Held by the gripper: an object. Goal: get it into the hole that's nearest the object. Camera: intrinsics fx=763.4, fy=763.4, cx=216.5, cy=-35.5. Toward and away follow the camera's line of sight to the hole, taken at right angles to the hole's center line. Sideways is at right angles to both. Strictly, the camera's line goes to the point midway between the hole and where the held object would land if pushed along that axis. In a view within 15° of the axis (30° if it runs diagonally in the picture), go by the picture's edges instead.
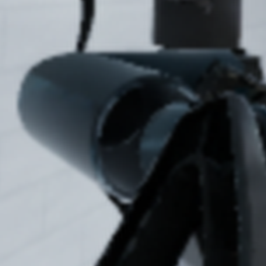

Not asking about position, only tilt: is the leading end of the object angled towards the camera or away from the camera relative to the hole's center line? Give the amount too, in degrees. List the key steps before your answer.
Leading end at [177, 151]
10 mm back along its center line: [206, 153]
If it were straight, that would be at [201, 162]
The difference has a component of 1.8 px away from the camera
At about 4.33 px/mm, that's 1.8 / 4.33 = 0.4 mm
Its back end leans asin(0.4 / 10) = 2° that way, so its leading end points towards the camera
Final answer: Towards, 2°

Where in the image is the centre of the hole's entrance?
[152, 139]

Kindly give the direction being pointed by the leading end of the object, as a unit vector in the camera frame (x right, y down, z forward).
[-0.62, 0.14, 0.77]

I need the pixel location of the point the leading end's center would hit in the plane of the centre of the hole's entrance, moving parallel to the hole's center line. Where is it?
[158, 142]

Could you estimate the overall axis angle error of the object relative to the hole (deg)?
12°
